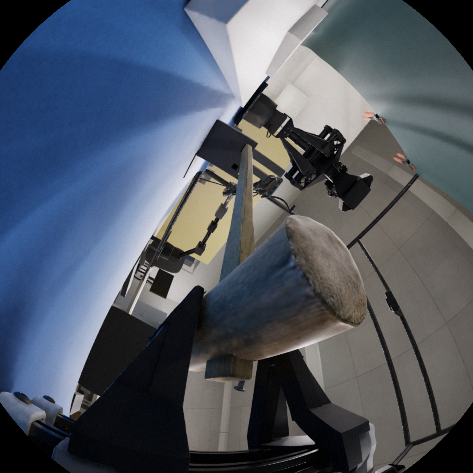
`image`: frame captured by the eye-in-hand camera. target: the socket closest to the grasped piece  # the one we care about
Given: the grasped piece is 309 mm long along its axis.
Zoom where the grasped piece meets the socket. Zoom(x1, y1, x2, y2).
zoom(180, 80, 280, 180)
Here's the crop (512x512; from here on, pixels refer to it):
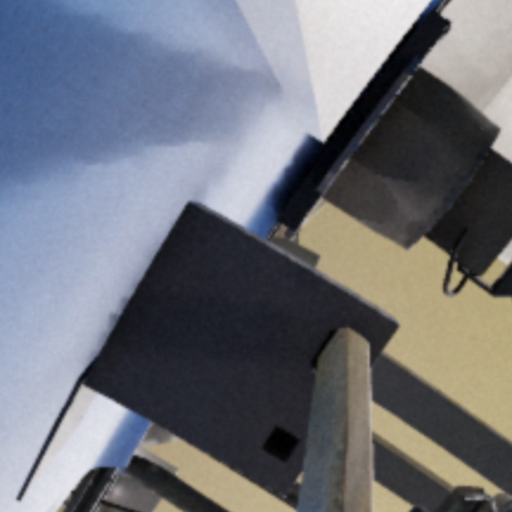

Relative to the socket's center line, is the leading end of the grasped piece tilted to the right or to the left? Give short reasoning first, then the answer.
Leading end at (343, 353)
50 mm back along its center line: (339, 406)
If it were straight, that would be at (348, 379)
The difference has a component of 8.4 px to the left
At about 3.74 px/mm, that's 8.4 / 3.74 = 2.2 mm
Its back end leans asin(2.2 / 50) = 3° that way, so its leading end points to the right
Answer: Right

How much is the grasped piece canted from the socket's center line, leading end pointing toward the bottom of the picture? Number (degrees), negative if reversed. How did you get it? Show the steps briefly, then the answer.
Leading end at (343, 353)
50 mm back along its center line: (339, 406)
If it were straight, that would be at (348, 379)
The difference has a component of 28.1 px toward the bottom of the picture
At about 3.57 px/mm, that's 28.1 / 3.57 = 7.9 mm
Its back end leans asin(7.9 / 50) = 9° that way, so its leading end points toward the top of the picture
Answer: -9

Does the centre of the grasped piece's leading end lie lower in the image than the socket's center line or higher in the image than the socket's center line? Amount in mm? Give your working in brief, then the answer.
Leading end at (343, 353), socket at (337, 357)
Gap along the axis ≈ 11.7 mm
Pushed straight in, it lands at (342, 348)
Its miss has a component of 8.9 px toward the top of the picture
Scale that way ≈ 2.96 px/mm
Offset = 8.9 / 2.96 = 3.0 mm
Answer: Higher, 3.0 mm
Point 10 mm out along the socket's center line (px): (338, 362)
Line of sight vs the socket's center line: 8°
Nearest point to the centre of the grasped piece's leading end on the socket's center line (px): (338, 362)
